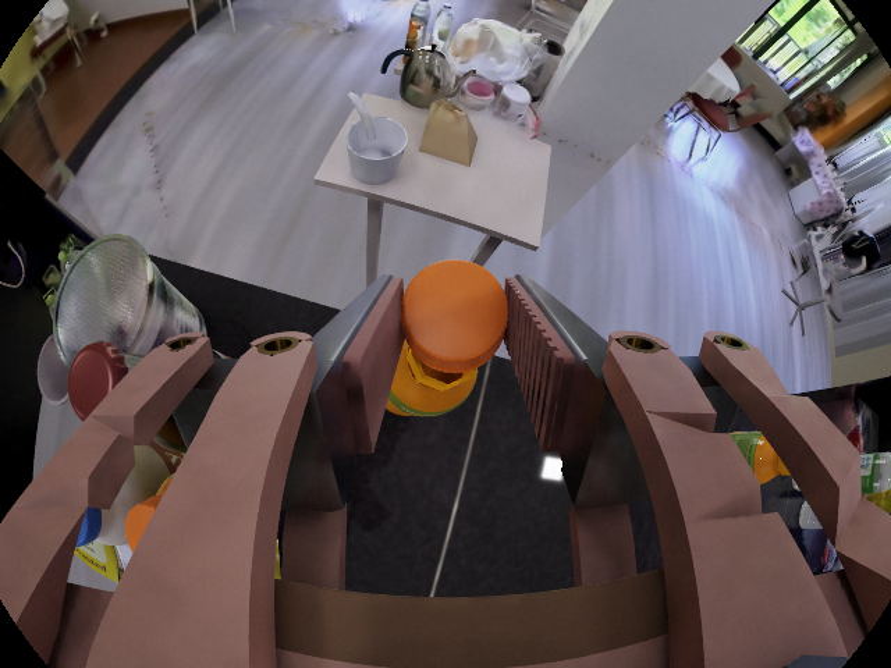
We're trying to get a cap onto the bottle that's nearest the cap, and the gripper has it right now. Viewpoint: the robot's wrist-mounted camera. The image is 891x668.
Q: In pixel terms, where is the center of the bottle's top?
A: (447, 351)
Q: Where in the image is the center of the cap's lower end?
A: (454, 323)
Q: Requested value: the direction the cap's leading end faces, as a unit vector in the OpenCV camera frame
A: [0.02, 0.22, 0.98]
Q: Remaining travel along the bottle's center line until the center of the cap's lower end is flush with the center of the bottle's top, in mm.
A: 17.7 mm
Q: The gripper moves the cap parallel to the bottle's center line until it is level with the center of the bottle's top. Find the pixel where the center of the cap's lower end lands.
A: (443, 335)
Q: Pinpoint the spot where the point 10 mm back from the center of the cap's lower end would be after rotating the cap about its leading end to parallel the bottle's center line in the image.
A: (462, 314)
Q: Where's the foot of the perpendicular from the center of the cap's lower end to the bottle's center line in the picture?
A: (459, 342)
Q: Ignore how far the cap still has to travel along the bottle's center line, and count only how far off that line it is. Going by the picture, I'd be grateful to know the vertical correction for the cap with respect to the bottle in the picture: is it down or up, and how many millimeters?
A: Down, 6.1 mm
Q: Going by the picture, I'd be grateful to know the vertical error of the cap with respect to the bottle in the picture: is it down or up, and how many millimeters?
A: Up, 6.1 mm
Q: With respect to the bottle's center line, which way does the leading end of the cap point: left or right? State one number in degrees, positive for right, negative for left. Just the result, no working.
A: 13
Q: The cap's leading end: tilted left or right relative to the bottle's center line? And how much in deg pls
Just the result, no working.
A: 13 deg right
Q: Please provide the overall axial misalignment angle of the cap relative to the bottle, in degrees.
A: 13
